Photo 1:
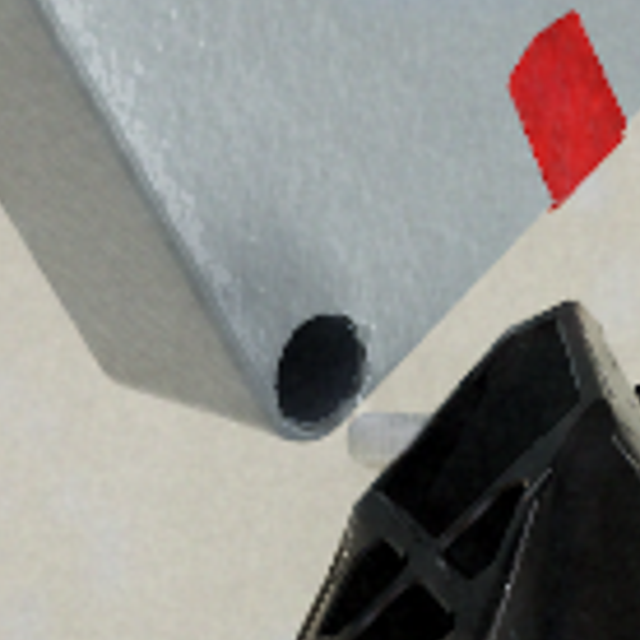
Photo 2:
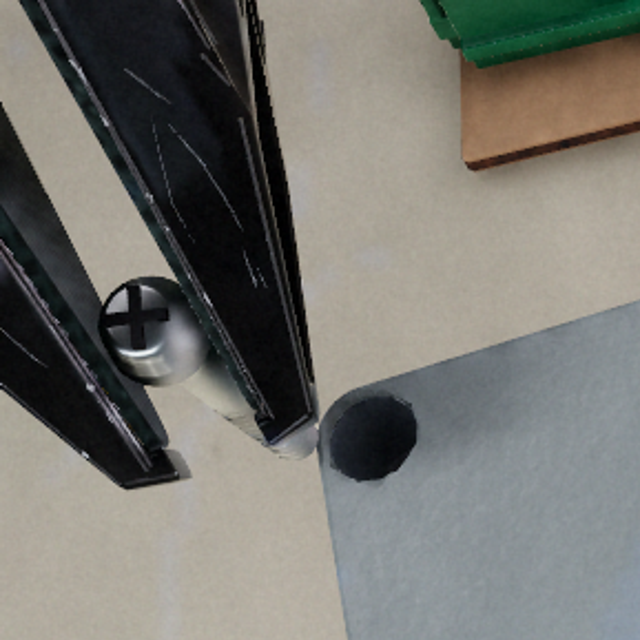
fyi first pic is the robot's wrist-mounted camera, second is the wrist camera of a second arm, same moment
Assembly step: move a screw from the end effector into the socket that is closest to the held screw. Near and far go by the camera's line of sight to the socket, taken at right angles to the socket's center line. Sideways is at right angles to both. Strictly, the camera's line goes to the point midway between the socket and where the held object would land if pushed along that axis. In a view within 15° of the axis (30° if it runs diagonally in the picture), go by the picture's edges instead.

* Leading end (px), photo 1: (360, 438)
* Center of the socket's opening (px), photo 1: (320, 371)
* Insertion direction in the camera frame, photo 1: [-0.72, -0.24, 0.65]
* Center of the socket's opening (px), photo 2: (371, 435)
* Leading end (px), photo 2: (297, 440)
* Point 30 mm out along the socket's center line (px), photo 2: (124, 202)
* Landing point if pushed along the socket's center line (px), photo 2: (308, 449)
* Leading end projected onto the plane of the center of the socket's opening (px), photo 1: (344, 433)
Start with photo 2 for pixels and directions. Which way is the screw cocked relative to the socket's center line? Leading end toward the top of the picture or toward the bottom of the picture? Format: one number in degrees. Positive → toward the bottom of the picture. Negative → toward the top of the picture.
-1
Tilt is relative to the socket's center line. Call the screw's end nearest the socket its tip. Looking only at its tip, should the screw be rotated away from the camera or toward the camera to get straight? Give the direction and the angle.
Toward the camera, 12°
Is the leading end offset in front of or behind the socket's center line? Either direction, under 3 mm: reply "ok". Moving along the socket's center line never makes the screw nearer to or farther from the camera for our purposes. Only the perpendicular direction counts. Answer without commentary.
Behind
